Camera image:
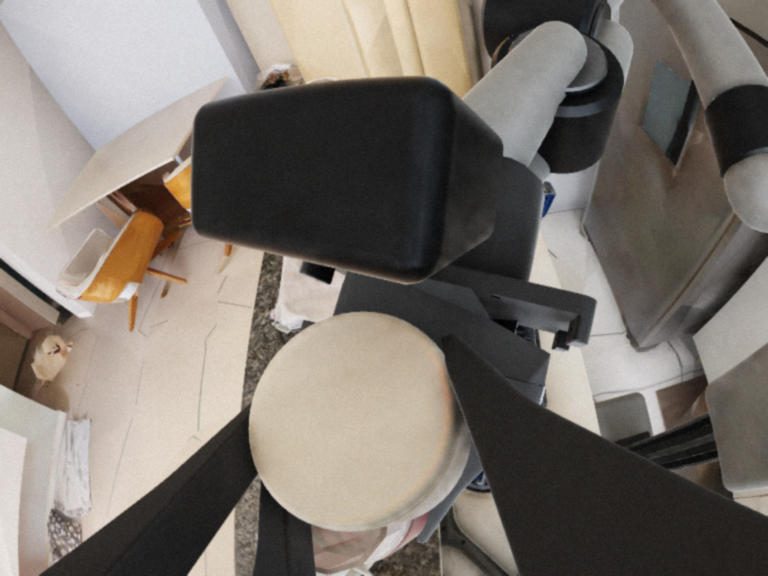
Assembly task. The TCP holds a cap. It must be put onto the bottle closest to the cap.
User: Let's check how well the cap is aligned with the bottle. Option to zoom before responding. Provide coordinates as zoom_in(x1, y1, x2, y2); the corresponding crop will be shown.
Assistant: zoom_in(220, 166, 630, 576)
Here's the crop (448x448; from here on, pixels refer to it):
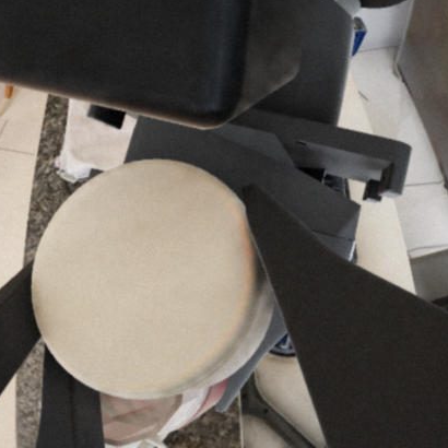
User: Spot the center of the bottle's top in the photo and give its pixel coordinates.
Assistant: (108, 372)
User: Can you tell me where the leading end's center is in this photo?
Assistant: (175, 295)
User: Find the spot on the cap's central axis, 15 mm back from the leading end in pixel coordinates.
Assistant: (147, 279)
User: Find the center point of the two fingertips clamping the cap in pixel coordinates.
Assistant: (156, 241)
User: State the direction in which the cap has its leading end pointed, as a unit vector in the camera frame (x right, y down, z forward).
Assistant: [0.31, 0.53, 0.79]
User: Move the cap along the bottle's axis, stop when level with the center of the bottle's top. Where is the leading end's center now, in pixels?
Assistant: (180, 297)
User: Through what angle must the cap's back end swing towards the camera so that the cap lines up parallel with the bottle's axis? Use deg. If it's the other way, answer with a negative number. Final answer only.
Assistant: 4
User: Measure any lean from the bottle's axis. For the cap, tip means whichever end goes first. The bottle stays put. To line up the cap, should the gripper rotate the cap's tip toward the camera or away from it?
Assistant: Rotate the tip 4° away from the camera.
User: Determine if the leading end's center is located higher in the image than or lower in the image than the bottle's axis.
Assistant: higher
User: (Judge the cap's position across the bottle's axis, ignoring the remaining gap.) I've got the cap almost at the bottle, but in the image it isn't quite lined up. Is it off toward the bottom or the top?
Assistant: top
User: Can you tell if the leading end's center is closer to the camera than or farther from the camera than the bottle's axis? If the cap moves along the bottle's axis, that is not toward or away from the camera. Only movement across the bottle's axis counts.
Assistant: closer
